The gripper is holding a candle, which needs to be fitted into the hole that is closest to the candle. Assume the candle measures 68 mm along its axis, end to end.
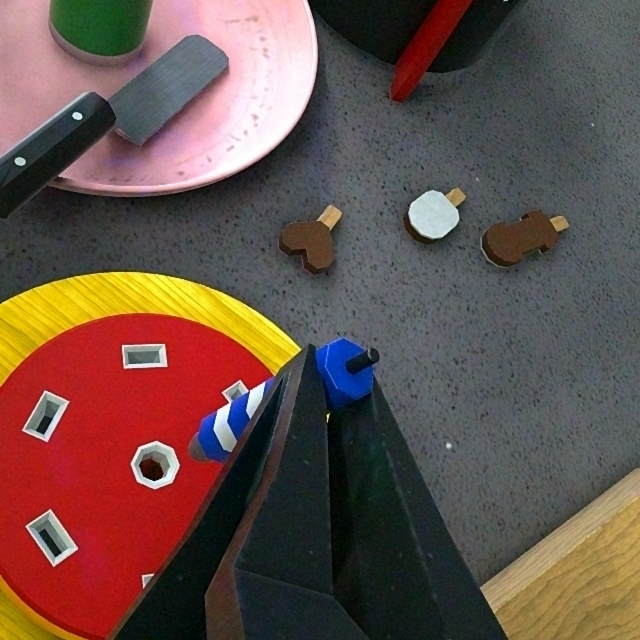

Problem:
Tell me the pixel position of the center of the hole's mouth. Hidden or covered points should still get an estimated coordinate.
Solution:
[155, 464]
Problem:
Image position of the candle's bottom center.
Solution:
[197, 450]
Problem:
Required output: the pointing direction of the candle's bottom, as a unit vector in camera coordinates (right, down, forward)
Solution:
[-0.60, 0.39, 0.70]
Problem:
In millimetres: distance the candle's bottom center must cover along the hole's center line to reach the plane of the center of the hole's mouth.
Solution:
50.9 mm
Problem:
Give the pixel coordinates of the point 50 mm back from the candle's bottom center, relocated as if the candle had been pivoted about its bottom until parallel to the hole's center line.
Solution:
[256, 387]
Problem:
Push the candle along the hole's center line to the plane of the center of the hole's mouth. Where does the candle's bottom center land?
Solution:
[159, 491]
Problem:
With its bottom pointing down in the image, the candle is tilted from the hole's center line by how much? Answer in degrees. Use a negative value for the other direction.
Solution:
3
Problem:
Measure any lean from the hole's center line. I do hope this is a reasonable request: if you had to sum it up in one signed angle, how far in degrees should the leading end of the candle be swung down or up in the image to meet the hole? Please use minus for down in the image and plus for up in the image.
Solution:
+3°
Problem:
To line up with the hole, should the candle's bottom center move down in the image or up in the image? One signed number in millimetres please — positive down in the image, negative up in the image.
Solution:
-8.1
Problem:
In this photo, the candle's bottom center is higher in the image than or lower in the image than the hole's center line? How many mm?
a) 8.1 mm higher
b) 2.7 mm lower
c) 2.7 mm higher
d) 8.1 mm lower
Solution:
d
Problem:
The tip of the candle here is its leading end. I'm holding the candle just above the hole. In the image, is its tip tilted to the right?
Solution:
No
